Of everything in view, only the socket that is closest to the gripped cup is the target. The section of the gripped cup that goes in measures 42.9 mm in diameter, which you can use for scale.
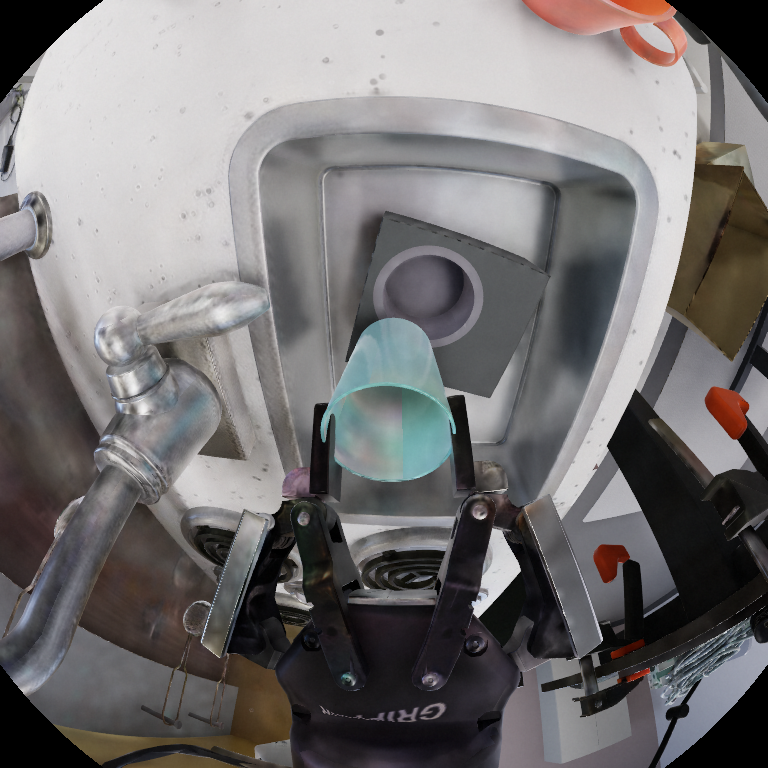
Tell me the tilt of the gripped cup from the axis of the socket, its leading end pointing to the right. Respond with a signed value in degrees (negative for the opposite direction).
0
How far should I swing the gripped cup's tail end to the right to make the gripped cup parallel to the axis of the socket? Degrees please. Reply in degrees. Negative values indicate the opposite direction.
0
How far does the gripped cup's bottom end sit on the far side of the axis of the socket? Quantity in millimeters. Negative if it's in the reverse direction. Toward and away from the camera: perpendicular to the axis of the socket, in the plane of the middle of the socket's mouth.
25.0
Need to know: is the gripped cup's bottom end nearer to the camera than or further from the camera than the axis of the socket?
further
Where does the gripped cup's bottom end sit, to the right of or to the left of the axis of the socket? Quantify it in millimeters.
19.7 mm left
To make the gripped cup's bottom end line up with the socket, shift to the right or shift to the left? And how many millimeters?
19.7 mm right
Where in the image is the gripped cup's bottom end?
(394, 351)
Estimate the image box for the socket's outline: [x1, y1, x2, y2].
[382, 255, 474, 340]
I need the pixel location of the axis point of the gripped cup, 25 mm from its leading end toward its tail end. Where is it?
(392, 376)
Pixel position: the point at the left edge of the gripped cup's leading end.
(357, 353)
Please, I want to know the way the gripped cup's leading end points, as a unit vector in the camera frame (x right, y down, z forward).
[0.05, -0.55, 0.84]
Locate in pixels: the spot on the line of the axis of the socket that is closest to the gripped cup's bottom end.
(429, 303)
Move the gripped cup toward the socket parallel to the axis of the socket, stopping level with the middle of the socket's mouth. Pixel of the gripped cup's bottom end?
(394, 346)
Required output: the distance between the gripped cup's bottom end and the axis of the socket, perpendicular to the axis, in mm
31.8
